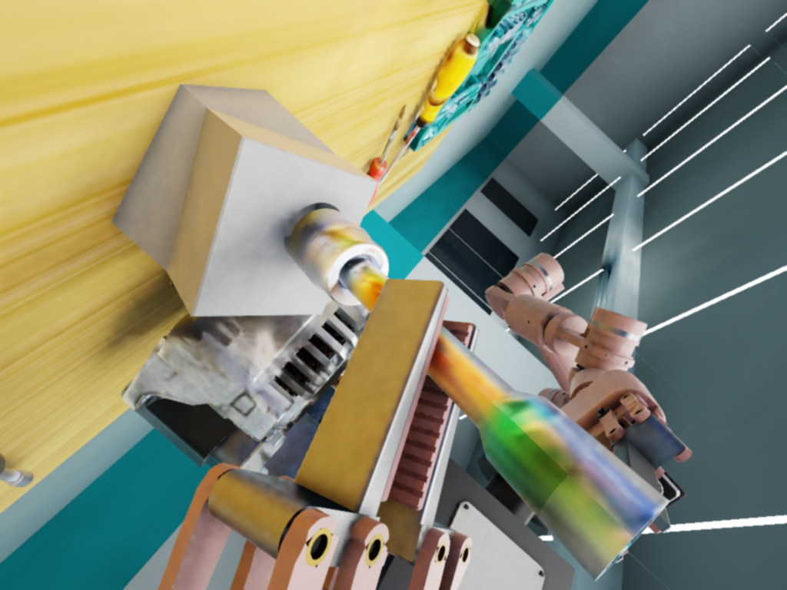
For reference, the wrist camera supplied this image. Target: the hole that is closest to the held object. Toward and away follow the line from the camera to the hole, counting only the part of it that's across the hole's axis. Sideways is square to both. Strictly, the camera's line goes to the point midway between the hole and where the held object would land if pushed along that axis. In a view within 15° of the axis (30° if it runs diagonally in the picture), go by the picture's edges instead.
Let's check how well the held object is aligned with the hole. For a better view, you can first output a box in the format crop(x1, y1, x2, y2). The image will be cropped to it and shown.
crop(220, 110, 560, 450)
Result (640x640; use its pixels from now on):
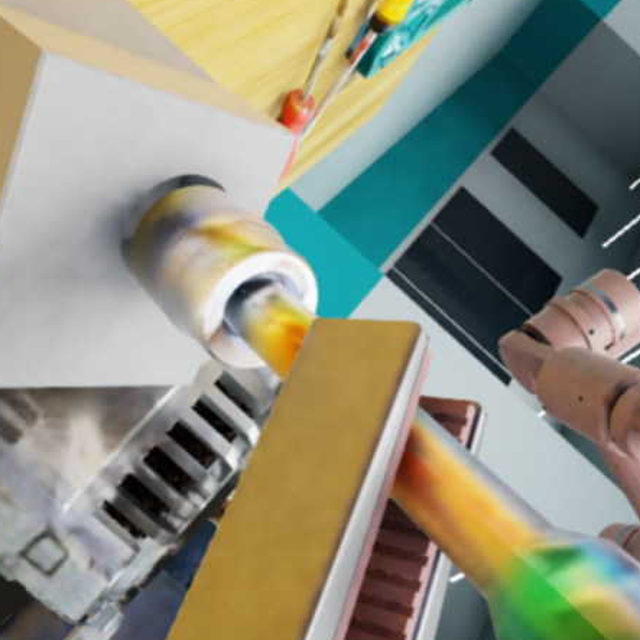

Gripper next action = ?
Swing the held object's tail end 10 degrees to the far side, pivoting on its leading end. Move the held object 2.6 mm to the far side. Then slide it straight in.
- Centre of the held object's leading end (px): (191, 246)
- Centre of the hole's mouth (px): (180, 234)
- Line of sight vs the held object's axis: 32 degrees
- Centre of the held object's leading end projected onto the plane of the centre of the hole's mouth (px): (173, 229)
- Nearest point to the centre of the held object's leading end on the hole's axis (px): (198, 251)
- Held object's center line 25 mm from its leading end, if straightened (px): (249, 299)
